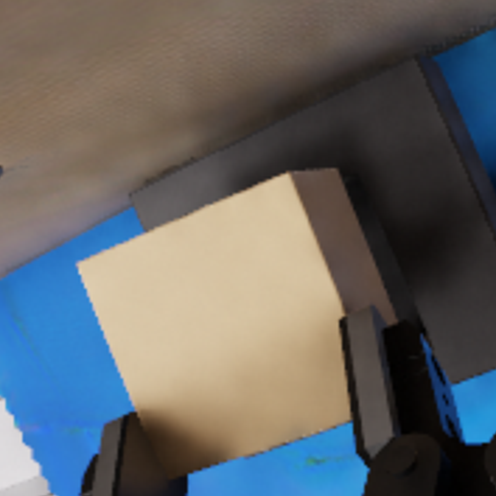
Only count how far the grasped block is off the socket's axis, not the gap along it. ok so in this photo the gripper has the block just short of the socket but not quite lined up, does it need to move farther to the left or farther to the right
farther to the right
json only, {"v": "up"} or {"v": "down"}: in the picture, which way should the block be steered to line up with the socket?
{"v": "down"}
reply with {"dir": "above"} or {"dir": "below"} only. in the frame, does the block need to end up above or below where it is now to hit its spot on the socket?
{"dir": "below"}
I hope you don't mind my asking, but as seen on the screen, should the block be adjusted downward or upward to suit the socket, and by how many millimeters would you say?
Downward, 3.3 mm
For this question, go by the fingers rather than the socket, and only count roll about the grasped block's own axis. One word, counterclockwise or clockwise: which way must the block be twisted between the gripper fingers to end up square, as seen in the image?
counterclockwise
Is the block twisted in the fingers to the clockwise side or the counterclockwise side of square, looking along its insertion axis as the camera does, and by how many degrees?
the clockwise side, 4 degrees
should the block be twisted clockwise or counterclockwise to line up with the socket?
counterclockwise
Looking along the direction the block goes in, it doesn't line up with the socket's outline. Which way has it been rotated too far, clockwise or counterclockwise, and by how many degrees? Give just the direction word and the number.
clockwise 2
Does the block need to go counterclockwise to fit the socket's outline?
Yes
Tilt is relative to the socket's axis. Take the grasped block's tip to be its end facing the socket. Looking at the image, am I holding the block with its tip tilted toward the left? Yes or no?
Yes
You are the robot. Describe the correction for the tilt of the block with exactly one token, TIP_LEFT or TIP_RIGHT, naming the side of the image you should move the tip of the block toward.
TIP_RIGHT
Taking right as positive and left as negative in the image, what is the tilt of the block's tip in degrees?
-4°
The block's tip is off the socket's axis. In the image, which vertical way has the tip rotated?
Down
